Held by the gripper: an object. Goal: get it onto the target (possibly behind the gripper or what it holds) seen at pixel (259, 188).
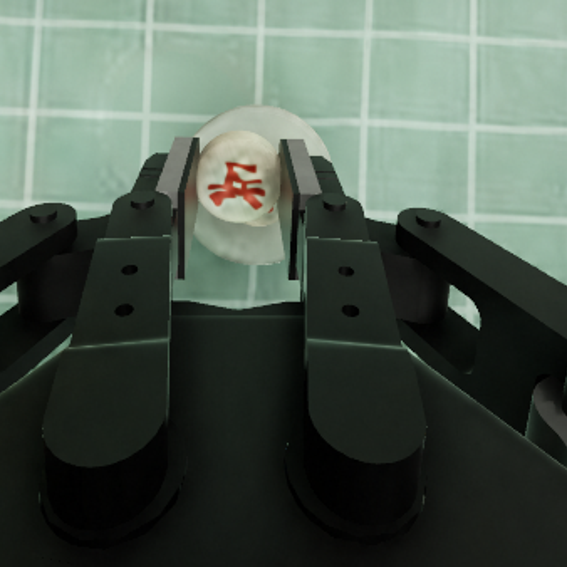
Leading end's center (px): (238, 169)
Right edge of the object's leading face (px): (281, 168)
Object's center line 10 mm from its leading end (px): (238, 183)
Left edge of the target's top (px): (221, 188)
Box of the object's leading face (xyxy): [196, 129, 280, 208]
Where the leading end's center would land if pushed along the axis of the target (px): (239, 162)
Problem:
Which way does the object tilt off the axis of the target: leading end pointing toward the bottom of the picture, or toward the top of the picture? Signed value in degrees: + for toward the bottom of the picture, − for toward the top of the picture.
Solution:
-15
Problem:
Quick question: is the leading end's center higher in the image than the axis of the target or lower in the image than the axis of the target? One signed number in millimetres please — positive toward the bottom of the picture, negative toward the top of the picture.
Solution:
-9
